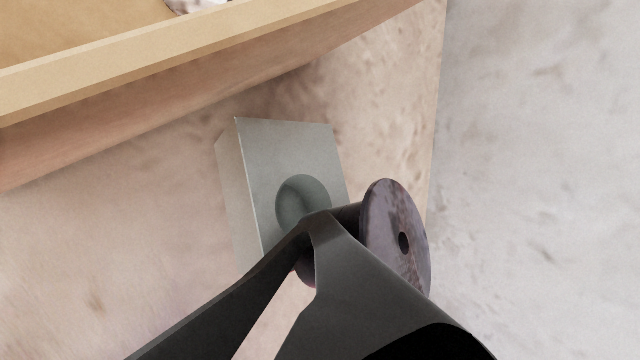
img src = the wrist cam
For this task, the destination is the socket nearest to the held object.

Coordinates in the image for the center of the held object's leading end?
(317,248)

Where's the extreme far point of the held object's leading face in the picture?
(340,243)

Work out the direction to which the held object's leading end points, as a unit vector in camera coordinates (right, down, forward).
[-0.71, 0.25, 0.66]

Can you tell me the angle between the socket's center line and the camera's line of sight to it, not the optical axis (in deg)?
36°

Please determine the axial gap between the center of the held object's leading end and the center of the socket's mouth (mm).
9.3 mm

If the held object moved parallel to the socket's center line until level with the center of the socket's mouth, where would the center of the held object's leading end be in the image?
(306,247)

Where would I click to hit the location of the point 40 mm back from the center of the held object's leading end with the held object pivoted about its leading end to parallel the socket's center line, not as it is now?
(387,250)

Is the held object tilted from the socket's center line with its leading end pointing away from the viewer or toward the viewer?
Toward

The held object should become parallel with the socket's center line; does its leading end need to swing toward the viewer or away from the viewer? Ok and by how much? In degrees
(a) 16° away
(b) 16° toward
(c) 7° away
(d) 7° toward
c

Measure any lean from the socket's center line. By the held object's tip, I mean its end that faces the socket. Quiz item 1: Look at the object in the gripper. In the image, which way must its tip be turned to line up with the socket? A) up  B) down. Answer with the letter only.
A

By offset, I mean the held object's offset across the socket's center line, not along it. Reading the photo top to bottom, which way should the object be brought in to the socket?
Toward the top
